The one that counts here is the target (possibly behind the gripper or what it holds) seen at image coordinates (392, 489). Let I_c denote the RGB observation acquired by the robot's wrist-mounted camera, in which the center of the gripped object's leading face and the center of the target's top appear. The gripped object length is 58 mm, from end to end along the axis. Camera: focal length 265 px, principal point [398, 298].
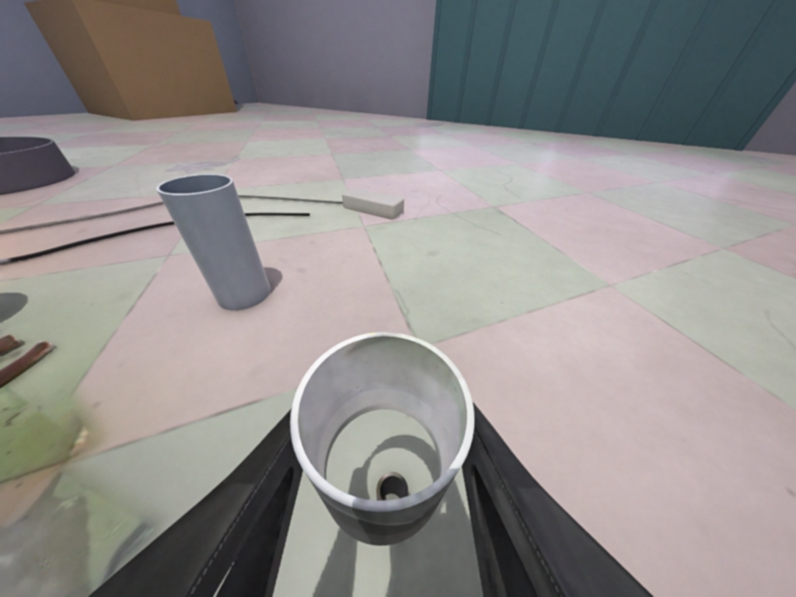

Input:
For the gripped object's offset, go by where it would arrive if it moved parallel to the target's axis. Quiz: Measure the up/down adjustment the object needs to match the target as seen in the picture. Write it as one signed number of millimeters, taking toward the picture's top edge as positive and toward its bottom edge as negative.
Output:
+1.7 mm
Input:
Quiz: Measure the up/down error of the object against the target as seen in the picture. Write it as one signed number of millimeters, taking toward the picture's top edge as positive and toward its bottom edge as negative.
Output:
-1.7 mm
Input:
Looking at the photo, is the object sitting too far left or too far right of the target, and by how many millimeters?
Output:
Too far left, 4.8 mm
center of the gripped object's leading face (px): [383, 463]
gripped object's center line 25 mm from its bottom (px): [383, 442]
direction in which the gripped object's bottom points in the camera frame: [-0.04, 0.75, 0.66]
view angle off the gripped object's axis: 16.7°
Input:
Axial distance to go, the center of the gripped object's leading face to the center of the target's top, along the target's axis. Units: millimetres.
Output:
Hard to tell from nearly end-on: probably 37 to 56 mm. A look from the side would settle it.
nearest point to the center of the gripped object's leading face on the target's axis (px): [394, 459]
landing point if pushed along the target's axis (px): [383, 493]
